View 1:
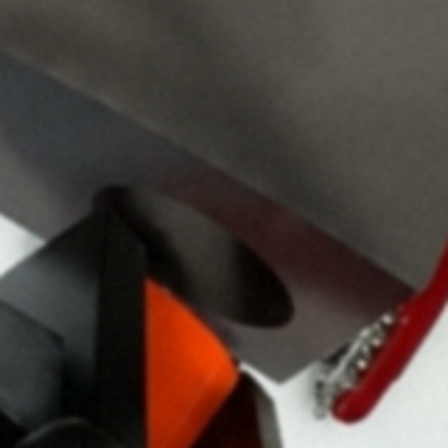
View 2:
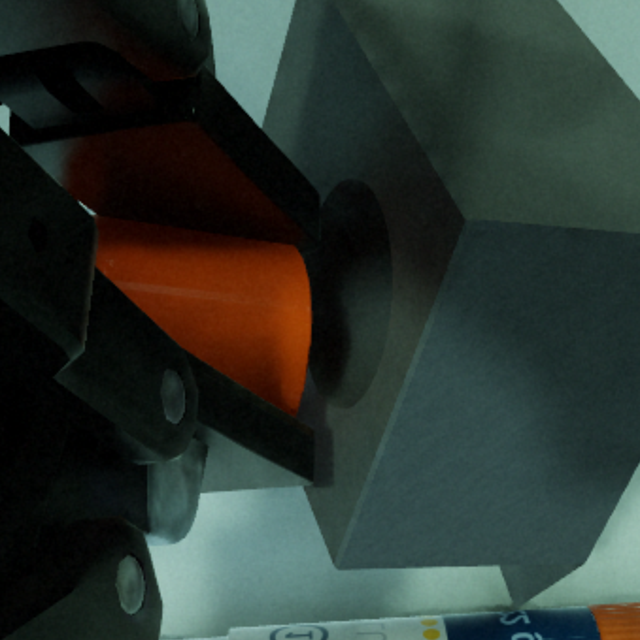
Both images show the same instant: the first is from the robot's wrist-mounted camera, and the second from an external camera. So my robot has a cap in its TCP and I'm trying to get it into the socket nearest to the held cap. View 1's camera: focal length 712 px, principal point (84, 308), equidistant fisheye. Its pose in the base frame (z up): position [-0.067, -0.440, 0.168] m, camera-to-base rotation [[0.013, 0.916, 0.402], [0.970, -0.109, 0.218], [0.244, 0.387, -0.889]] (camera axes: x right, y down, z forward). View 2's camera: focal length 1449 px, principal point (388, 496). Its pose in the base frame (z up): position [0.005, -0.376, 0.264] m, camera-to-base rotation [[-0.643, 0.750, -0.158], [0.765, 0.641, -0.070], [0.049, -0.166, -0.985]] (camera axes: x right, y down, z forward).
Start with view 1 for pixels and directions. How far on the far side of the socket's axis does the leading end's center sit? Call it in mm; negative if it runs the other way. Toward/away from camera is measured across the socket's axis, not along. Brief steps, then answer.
View 1: leading end at (151, 322), socket at (189, 261)
View 2: leading end at (274, 351), socket at (343, 295)
Let g be the gap along the axis, d the offset away from view 1's camera, and s the offset to the right in view 1
s ≈ 0.0 mm
In view 1 it looks 9.3 mm out along the axis: 0.94 g + 0.34 d = 9.3
In view 2 it looks 7.5 mm across the axis (down is positive): 0.78 d + 0.63 s = 7.5
Solving: g = 6.4 mm, d = 9.6 mm
=> +9.6
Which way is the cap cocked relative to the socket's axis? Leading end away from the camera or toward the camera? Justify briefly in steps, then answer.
If it were straight, the cap would be seen about 76° from end-on
It's seen about 74° from end-on
Its rear end leans 76 - 74 = 2° toward the camera, so its leading end points away from the camera
=> Away
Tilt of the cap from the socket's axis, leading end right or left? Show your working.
Leading end at (151, 322)
10 mm back along its center line: (105, 382)
If it were straight, that would be at (110, 386)
The difference has a component of 6.4 px left
At about 7.82 px/mm, that's 6.4 / 7.82 = 0.8 mm
Its rear end leans asin(0.8 / 10) = 5° that way, so its leading end points right
=> Right
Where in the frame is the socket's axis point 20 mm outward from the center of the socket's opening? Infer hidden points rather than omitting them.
(100, 402)
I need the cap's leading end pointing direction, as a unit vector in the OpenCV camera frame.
[0.61, -0.76, 0.24]
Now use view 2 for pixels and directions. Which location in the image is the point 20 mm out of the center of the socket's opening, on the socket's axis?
(185, 285)
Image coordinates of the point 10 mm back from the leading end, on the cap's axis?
(196, 341)
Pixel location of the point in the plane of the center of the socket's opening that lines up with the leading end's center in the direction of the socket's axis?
(321, 353)
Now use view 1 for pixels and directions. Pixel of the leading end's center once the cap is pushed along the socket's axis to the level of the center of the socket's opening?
(176, 282)
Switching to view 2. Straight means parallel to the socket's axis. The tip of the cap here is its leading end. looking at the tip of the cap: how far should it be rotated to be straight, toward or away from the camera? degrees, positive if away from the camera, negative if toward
+2°
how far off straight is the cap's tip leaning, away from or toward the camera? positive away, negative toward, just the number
-2°
